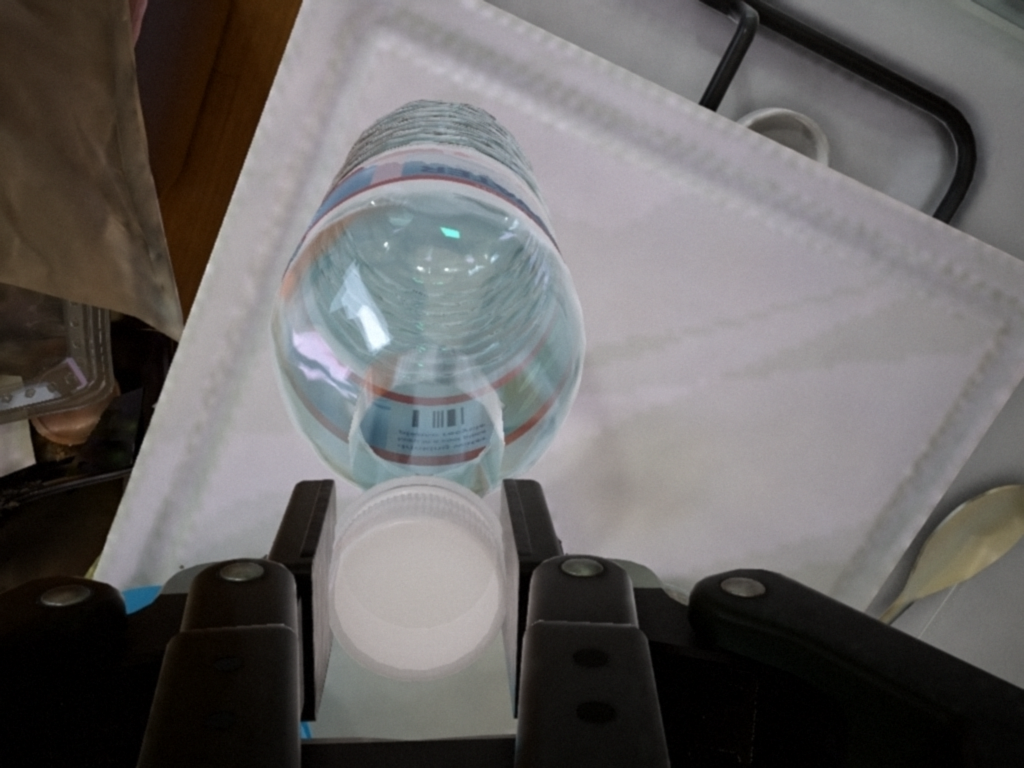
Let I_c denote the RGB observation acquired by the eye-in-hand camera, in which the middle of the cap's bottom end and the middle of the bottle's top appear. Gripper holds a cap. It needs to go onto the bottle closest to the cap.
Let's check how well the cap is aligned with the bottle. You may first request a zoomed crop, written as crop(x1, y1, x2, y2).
crop(100, 198, 670, 768)
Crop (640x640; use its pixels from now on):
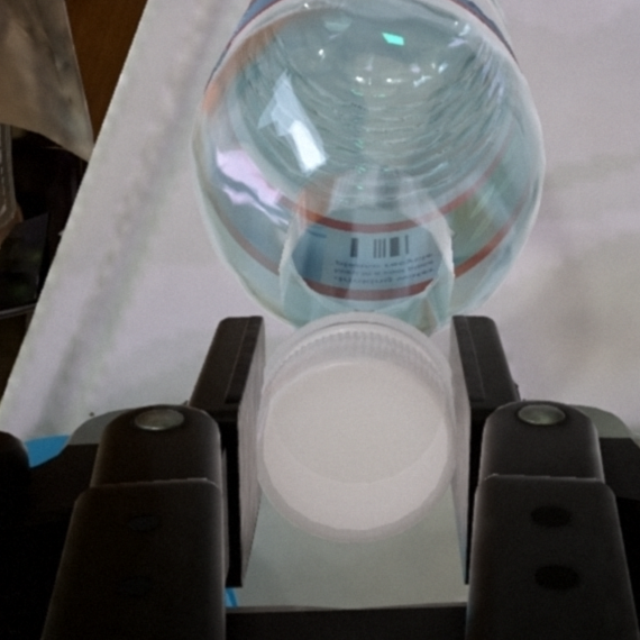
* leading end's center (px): (357, 406)
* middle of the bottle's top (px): (366, 287)
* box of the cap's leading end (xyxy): [256, 311, 457, 497]
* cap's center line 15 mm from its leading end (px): (355, 454)
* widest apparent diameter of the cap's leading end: 202 px
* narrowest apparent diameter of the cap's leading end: 185 px
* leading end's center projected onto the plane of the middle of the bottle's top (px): (358, 387)
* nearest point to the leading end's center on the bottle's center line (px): (366, 304)

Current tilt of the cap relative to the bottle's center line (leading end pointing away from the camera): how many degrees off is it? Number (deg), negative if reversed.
7

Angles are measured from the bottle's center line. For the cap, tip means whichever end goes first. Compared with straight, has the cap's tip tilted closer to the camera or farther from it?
Farther from the camera.

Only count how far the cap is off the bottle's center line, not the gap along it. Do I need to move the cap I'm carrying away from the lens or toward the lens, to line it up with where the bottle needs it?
I need to move it toward the lens.

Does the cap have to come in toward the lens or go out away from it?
in

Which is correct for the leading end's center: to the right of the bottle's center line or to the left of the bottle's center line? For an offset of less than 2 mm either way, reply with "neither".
neither

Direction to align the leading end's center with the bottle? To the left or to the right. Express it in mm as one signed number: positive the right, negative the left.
1
